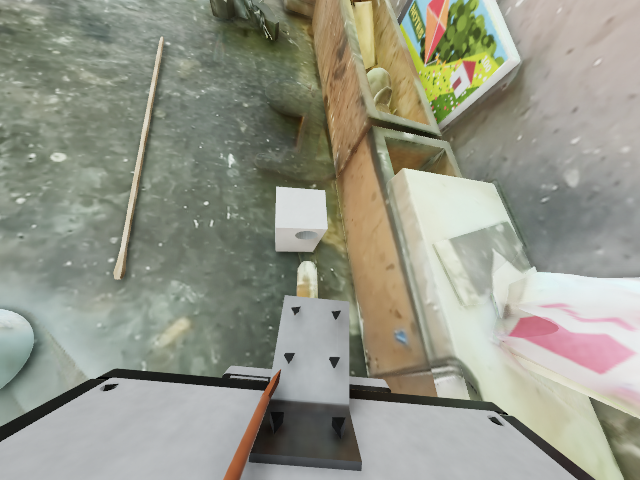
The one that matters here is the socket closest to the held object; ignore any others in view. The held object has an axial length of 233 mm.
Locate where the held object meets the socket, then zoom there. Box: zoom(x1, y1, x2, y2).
zoom(250, 210, 350, 310)
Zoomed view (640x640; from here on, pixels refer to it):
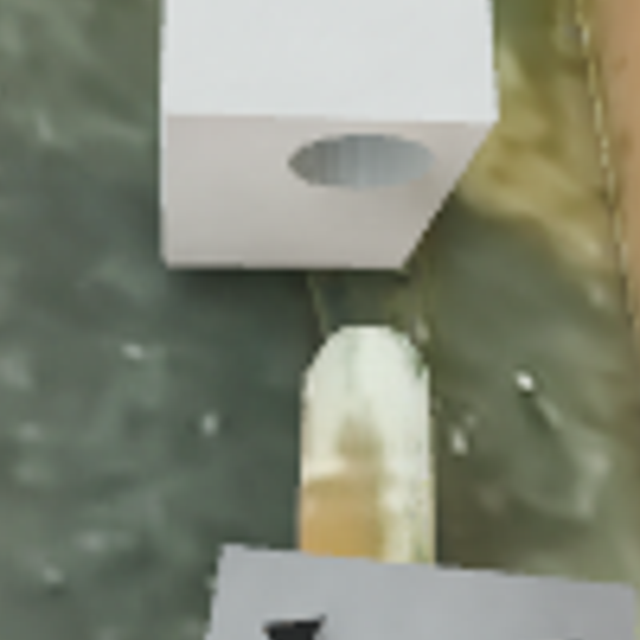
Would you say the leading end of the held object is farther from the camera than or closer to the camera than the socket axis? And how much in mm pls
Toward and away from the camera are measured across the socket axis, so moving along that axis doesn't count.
Can't tell exactly from this view: probably between 0.0 mm and 13.0 mm farther. I'd look again from closer, or from another side.
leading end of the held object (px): (367, 334)
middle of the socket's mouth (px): (361, 163)
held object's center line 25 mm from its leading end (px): (367, 506)
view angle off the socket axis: 70 deg
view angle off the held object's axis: 78 deg
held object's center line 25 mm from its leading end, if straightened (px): (372, 506)
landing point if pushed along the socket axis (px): (362, 170)
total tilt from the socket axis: 2 deg
